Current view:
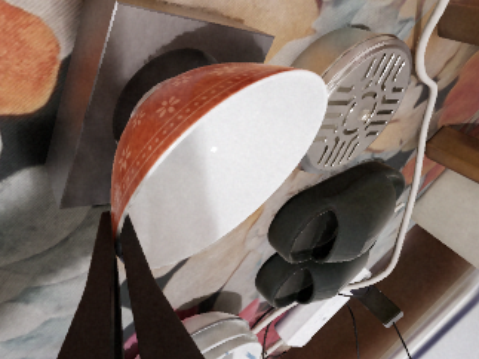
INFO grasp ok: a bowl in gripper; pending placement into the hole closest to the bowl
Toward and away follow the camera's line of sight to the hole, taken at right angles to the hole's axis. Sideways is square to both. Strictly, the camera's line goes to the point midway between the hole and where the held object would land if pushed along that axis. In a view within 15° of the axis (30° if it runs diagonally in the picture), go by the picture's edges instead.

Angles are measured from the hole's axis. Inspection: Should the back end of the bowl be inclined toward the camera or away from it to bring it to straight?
The back end should be inclined 9° toward the camera.
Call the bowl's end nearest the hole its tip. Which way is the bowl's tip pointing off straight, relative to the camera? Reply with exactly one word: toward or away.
toward
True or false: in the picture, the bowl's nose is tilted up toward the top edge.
True
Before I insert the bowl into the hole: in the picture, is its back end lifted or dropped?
Dropped
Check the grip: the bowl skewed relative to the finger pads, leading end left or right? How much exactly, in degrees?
22 degrees left
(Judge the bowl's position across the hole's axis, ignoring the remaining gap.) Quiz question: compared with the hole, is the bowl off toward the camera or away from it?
Toward it
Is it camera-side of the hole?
Yes.
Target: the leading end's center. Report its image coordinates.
x=164, y=111
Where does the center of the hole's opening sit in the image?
x=172, y=109
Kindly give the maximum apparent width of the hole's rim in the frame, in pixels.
131
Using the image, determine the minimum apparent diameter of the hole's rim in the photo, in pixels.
92
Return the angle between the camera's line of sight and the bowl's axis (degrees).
56
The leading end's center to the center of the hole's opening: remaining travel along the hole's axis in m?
0.005 m
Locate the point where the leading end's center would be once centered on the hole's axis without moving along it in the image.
x=177, y=113
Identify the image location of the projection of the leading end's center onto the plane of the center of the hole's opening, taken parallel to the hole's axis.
x=160, y=107
